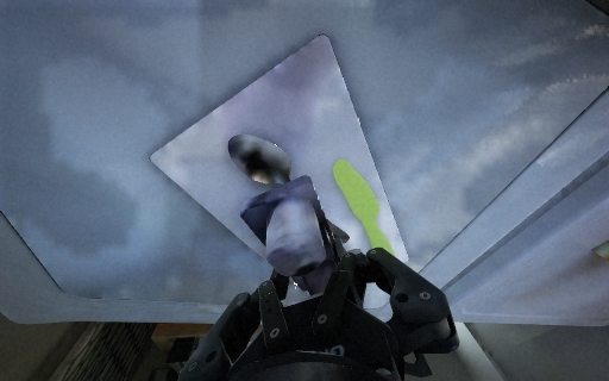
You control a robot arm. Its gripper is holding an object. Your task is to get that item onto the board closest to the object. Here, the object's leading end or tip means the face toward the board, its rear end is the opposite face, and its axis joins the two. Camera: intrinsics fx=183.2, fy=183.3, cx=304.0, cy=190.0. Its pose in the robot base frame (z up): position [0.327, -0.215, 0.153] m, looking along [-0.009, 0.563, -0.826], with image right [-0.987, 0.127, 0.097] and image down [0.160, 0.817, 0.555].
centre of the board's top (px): (314, 224)
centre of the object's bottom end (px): (304, 242)
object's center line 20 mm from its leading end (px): (307, 260)
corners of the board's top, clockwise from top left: (142, 159), (326, 30), (410, 260), (310, 298)
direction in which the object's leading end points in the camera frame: [-0.12, -0.57, 0.81]
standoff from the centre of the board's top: 20.3 mm
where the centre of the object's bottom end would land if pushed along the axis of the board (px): (302, 227)
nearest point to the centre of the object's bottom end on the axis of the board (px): (317, 239)
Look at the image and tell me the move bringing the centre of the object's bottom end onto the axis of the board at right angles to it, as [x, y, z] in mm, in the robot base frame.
[-13.1, -1.4, 0.0]
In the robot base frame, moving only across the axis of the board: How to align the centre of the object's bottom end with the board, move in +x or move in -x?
-x
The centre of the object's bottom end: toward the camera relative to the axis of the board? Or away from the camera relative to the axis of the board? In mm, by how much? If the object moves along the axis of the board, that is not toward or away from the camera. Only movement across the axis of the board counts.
away, 1.4 mm
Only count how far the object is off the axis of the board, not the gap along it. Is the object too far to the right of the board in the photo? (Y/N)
N
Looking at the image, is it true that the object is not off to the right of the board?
Yes
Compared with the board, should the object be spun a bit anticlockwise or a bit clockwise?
anticlockwise
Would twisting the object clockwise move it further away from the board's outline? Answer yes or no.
Yes
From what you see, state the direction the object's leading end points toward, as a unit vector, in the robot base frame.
[0.02, -0.02, -1.00]
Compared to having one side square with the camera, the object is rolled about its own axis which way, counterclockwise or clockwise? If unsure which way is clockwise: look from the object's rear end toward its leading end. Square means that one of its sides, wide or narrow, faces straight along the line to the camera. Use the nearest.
counterclockwise
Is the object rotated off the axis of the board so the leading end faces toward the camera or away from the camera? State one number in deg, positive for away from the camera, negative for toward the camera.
-1.4
